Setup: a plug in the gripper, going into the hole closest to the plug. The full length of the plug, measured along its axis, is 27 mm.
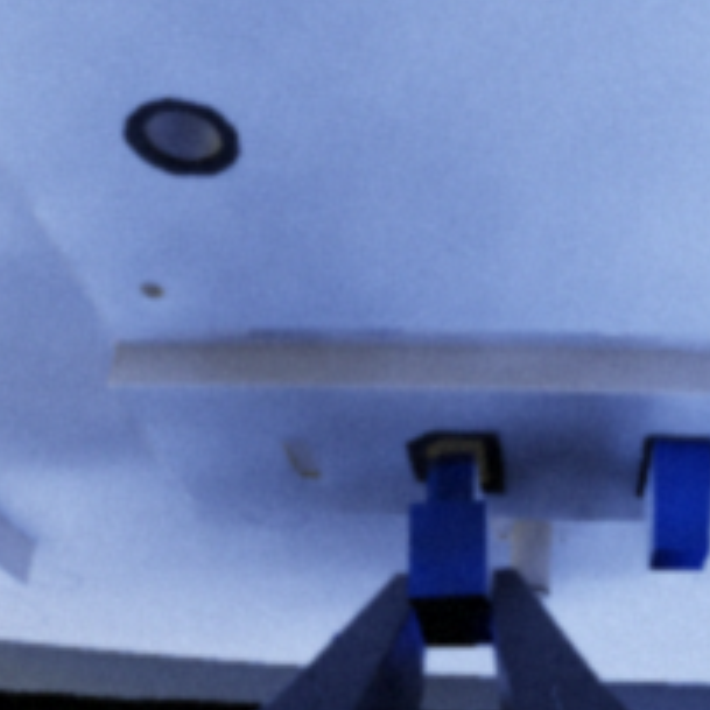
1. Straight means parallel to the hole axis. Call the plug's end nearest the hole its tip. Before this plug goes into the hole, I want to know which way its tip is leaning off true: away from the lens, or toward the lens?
Away from the lens
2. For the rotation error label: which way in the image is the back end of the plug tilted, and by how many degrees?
Right, 3.9°
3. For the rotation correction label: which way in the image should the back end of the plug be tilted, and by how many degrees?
Left, 3.9°
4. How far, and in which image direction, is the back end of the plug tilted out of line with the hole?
3.9° to the right
